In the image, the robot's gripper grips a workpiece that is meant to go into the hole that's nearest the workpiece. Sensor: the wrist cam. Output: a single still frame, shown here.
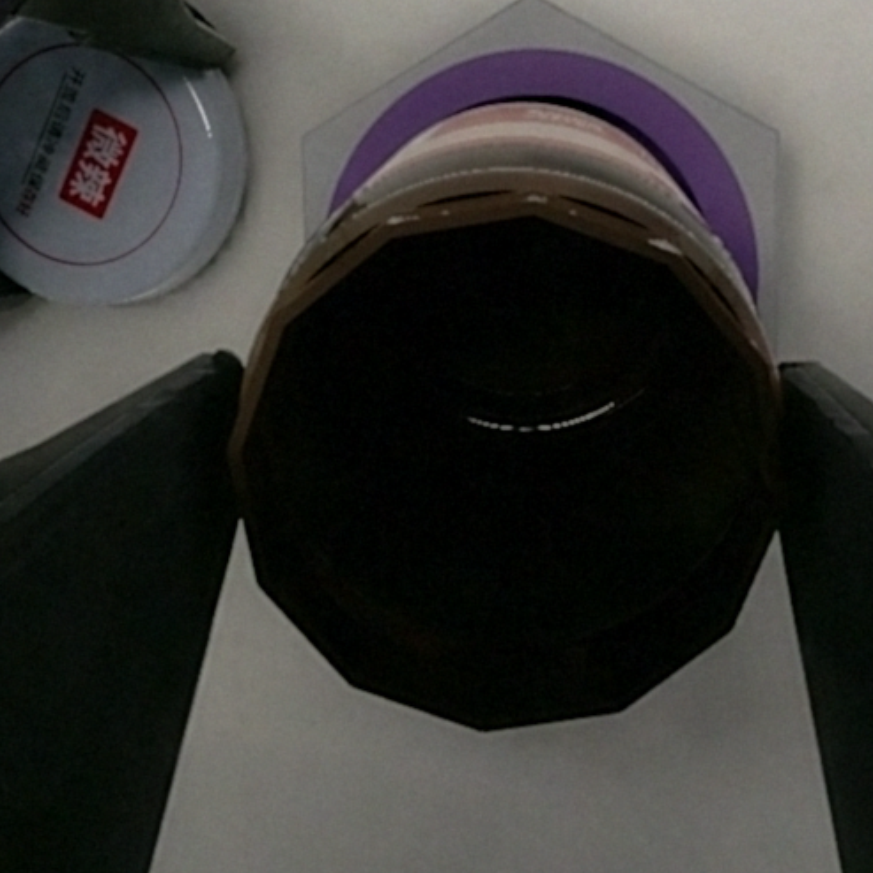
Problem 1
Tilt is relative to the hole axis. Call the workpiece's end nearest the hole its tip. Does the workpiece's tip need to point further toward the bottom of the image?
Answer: Yes
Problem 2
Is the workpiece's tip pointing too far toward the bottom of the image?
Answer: No
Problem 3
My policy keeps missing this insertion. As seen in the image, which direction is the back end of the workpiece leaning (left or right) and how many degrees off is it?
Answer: Right, 11 degrees
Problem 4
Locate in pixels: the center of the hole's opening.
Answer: x=533, y=273
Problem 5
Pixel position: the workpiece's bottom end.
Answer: x=523, y=279
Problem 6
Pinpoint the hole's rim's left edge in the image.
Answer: x=361, y=270
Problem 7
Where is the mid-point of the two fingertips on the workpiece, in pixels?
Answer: x=512, y=333
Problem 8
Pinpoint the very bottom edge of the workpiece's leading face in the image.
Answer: x=524, y=439
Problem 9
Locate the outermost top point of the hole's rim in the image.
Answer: x=532, y=93
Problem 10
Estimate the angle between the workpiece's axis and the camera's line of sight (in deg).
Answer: 12
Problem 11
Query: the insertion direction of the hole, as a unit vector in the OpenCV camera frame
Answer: [0.18, -0.10, 0.98]
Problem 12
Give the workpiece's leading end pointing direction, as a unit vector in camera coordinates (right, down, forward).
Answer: [0.00, -0.19, 0.98]
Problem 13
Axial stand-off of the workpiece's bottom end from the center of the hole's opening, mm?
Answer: Can't tell exactly from nearly end-on: roughly 0 to 17 mm. A side view would settle it.
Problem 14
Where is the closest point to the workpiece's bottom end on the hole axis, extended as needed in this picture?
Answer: x=520, y=281
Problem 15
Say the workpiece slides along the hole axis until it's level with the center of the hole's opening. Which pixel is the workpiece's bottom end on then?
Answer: x=536, y=271
